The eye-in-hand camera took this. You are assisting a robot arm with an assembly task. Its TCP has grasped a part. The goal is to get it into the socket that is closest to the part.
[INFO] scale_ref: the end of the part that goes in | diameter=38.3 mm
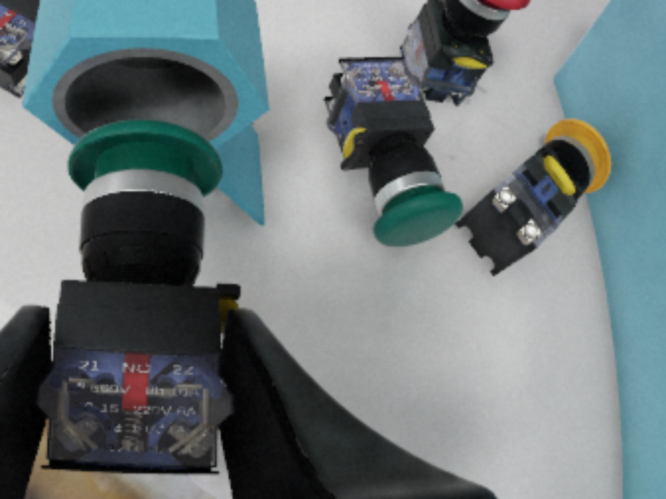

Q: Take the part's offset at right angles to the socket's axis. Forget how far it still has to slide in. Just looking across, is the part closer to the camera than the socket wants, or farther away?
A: closer

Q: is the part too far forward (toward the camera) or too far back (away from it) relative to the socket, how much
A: too far forward, 3.4 mm

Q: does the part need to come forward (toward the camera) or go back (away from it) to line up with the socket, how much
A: back, 3.4 mm
